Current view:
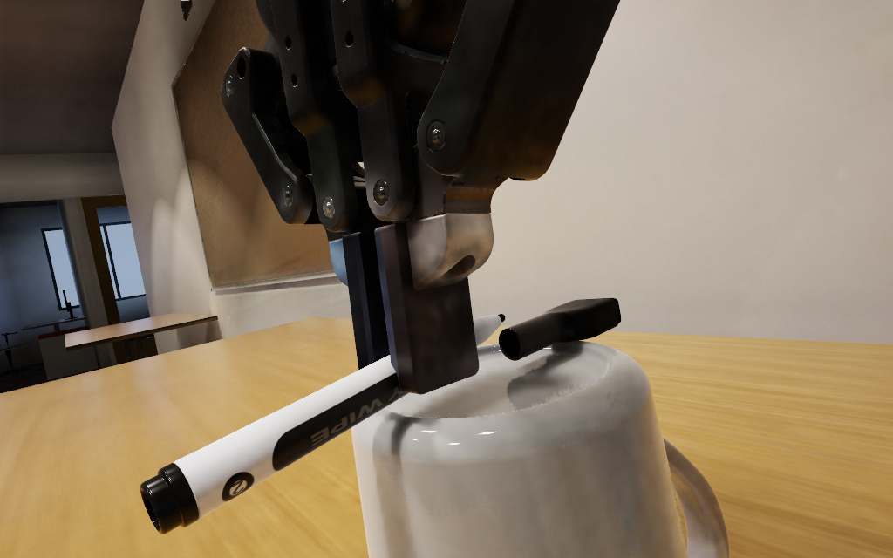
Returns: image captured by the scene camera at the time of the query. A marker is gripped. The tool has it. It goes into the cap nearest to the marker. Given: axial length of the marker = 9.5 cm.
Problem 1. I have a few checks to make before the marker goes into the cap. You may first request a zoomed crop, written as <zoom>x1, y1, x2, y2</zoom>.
<zoom>410, 250, 570, 410</zoom>
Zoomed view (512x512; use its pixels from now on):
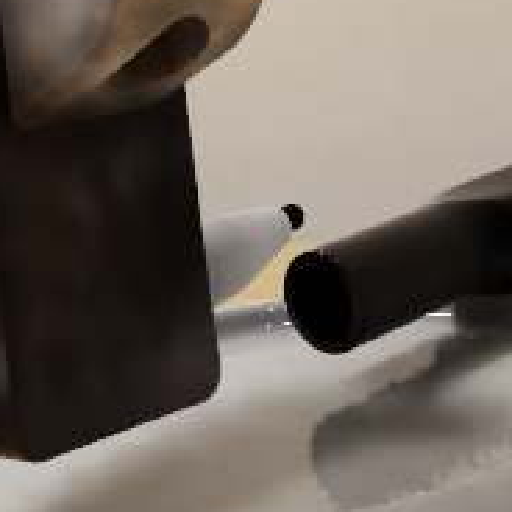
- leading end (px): [303, 210]
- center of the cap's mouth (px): [321, 303]
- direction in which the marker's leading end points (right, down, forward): [0.68, -0.27, 0.68]
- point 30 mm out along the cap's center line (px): [72, 408]

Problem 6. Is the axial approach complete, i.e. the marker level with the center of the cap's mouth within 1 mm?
yes
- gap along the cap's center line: 0.0 mm
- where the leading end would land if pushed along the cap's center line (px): [304, 210]

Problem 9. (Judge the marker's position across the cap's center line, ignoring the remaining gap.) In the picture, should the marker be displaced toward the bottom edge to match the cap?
Yes

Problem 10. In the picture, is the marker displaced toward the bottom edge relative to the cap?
No

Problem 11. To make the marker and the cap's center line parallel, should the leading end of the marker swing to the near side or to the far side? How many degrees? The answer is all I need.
near side, 2°
